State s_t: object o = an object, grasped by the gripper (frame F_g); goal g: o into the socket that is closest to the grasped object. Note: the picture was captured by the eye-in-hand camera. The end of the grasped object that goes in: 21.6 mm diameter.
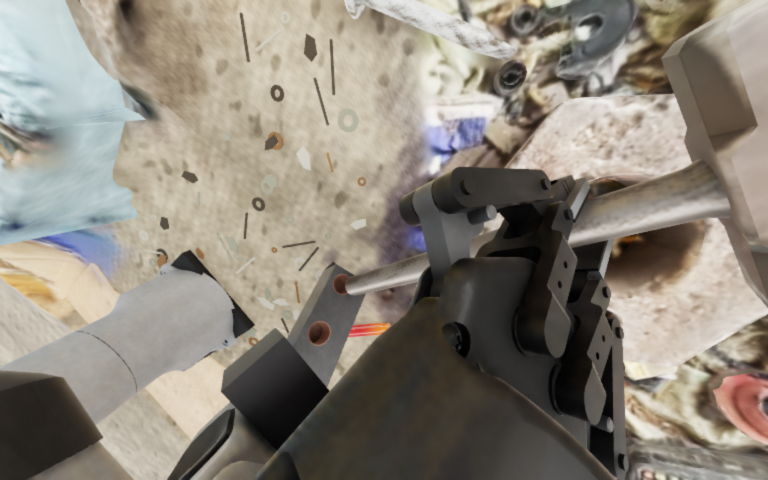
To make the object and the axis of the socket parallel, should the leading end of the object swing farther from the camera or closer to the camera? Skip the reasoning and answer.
farther
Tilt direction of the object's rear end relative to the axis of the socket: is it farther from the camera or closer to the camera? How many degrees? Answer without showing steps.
farther, 8°
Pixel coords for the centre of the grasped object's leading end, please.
[352, 286]
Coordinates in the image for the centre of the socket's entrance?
[342, 284]
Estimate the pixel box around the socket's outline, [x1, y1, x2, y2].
[333, 274, 351, 294]
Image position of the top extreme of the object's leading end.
[350, 277]
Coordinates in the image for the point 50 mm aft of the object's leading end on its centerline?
[380, 278]
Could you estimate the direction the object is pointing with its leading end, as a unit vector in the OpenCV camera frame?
[-0.65, 0.29, 0.70]
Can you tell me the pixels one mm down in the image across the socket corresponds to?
0.8
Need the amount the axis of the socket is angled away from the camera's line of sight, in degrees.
25°
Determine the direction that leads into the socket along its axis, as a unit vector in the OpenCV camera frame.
[-0.54, 0.28, 0.79]
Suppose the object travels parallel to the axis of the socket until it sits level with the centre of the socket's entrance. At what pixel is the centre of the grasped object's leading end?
[347, 287]
